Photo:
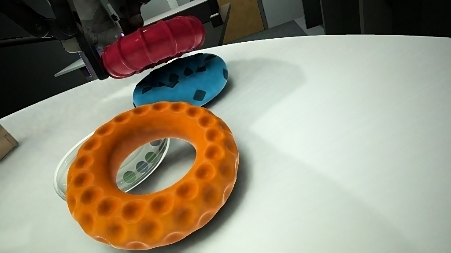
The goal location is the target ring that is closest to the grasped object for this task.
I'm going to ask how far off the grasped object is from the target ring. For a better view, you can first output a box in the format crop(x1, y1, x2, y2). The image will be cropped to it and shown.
crop(70, 0, 220, 150)
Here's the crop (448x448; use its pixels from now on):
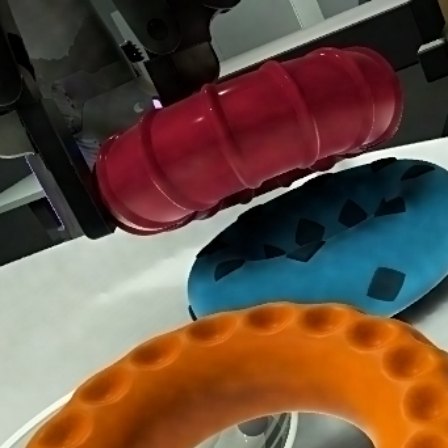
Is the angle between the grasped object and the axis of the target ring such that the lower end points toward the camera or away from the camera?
toward
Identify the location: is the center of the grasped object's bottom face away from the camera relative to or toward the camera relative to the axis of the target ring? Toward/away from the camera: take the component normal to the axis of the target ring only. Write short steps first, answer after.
Lower end at [274, 187], target ring at [311, 207]
Gap along the axis ≈ 11.2 mm
Pushed straight on, it lands at [289, 220]
Its miss has a component of 2.4 px toward the camera
Scale that way ≈ 0.84 px/mm
Offset = 2.4 / 0.84 = 2.9 mm
Final answer: toward
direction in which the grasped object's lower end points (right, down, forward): [0.37, 0.89, 0.27]
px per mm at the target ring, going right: 3.1
